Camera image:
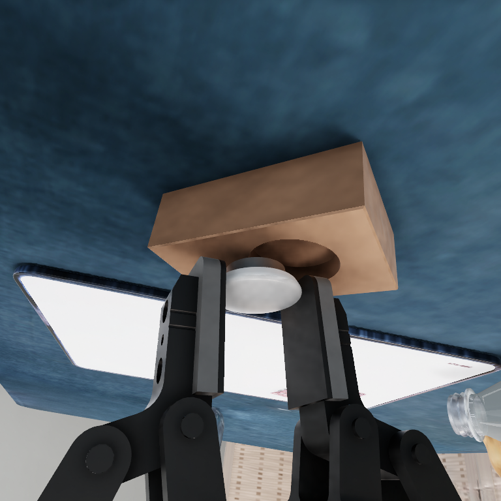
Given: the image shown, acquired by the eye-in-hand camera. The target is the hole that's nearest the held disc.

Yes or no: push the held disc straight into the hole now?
No. Swing the held disc's tail end 8 degrees left, pivoting on its leading end. Move the held disc 12.1 mm right. Then push it straight in.
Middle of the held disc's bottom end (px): [255, 271]
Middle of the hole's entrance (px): [293, 264]
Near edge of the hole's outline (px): [298, 239]
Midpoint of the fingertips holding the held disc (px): [256, 298]
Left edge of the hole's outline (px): [248, 259]
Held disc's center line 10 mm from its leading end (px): [256, 300]
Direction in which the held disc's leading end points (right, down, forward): [-0.02, -0.87, 0.50]
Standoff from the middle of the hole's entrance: 4.1 mm
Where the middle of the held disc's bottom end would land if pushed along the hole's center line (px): [256, 260]
